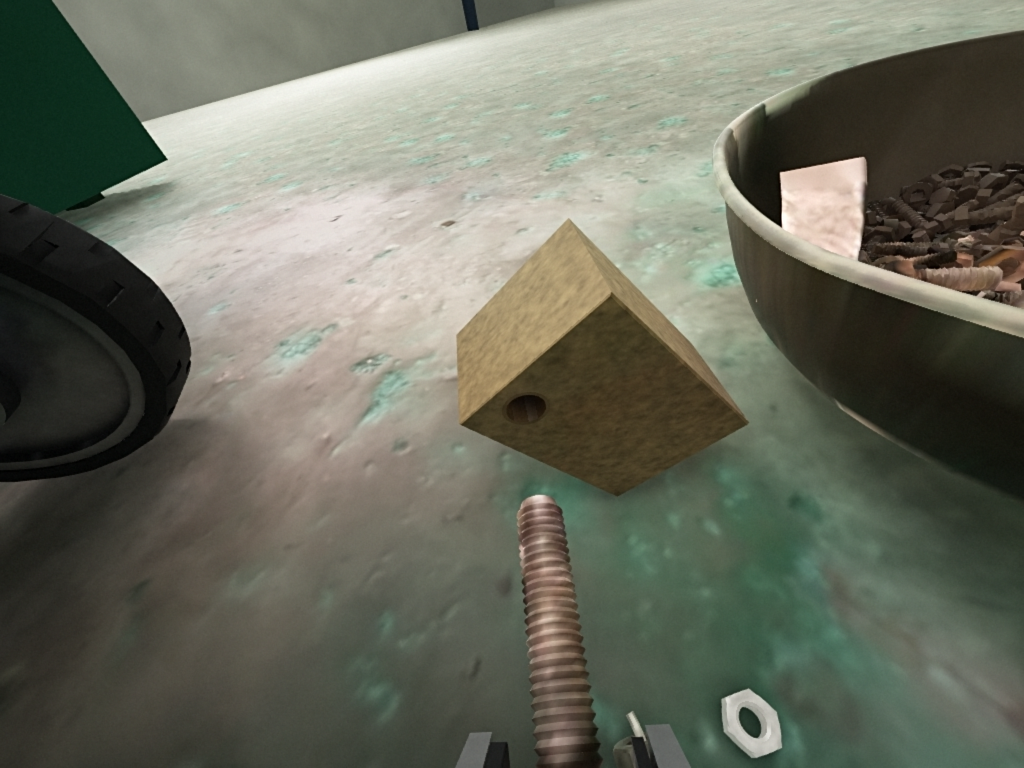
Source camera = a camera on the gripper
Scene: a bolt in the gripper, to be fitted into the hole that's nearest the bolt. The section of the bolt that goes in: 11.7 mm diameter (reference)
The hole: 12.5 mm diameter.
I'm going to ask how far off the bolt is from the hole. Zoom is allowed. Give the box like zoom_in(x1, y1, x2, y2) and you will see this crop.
zoom_in(370, 320, 790, 740)
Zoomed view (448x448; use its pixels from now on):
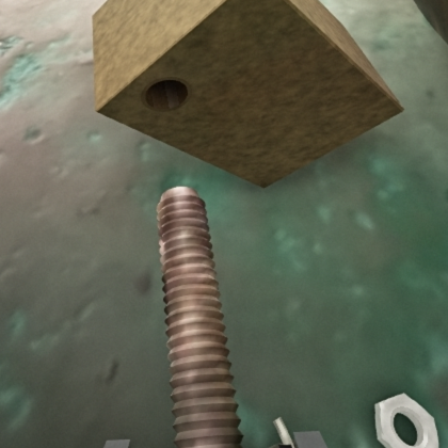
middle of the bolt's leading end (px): [179, 196]
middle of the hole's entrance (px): [166, 95]
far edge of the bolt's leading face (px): [181, 205]
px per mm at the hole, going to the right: 3.5
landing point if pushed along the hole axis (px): [162, 104]
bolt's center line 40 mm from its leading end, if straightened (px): [218, 408]
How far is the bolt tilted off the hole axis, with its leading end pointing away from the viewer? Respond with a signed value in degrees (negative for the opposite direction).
1
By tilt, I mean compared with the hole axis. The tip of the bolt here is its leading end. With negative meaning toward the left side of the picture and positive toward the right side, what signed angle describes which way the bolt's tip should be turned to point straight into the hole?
-3°
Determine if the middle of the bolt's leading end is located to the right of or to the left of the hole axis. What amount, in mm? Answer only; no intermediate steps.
left, 2 mm
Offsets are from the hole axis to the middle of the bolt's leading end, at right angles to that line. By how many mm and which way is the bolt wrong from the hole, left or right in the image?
2 mm left
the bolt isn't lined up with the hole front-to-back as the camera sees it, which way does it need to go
forward, toward the camera
